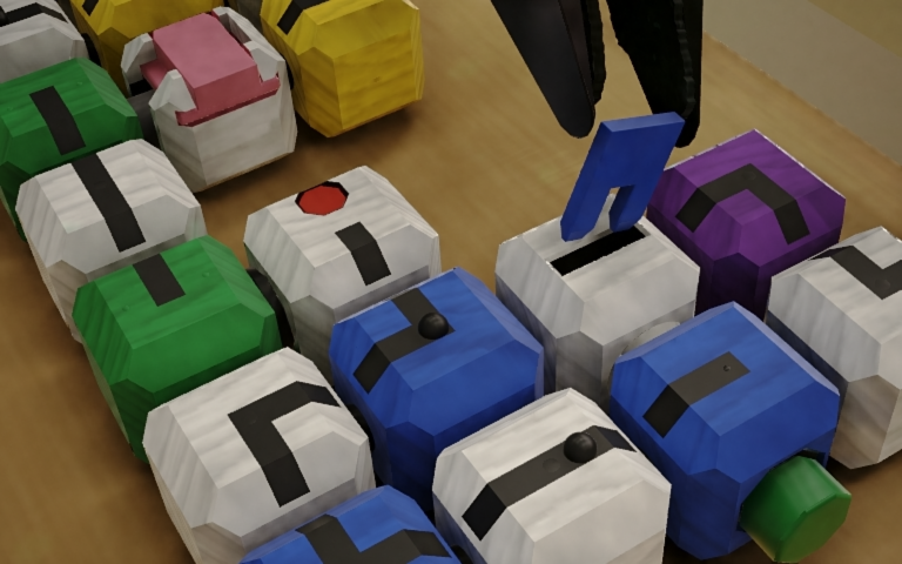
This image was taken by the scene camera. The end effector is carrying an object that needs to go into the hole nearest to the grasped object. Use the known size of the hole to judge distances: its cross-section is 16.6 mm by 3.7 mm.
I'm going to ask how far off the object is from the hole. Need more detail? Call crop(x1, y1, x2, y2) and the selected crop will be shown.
crop(490, 110, 710, 330)
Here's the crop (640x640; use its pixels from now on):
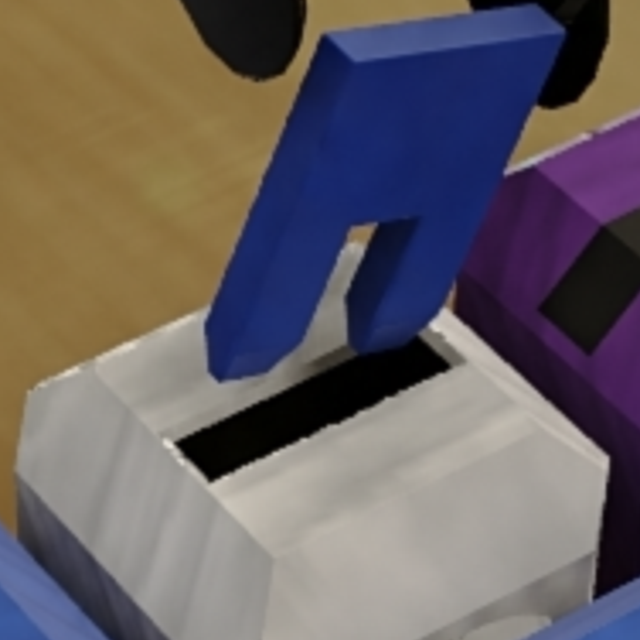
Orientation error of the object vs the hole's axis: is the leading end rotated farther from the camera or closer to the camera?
closer
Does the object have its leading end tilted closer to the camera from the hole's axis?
yes
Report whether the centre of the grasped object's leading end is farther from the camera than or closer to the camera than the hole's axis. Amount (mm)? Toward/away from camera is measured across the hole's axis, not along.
closer, 0.4 mm
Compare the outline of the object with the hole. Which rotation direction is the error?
Counterclockwise
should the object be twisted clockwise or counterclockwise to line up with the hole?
clockwise
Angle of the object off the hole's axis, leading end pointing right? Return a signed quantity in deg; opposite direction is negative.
-18
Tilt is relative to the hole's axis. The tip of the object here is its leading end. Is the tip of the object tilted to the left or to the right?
The tip is tilted to the left.
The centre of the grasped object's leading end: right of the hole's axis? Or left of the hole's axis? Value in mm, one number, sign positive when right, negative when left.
-0.5
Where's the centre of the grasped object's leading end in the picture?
(306, 360)
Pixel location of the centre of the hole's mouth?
(314, 397)
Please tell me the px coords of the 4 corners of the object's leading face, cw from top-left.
(194, 369), (391, 329), (414, 352), (216, 392)
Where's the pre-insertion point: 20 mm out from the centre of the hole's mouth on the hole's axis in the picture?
(325, 123)
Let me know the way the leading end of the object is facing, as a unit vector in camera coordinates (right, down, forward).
[-0.27, 0.75, 0.60]
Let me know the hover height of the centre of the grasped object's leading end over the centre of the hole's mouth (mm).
3.2 mm
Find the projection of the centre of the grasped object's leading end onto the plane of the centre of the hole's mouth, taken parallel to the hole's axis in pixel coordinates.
(304, 402)
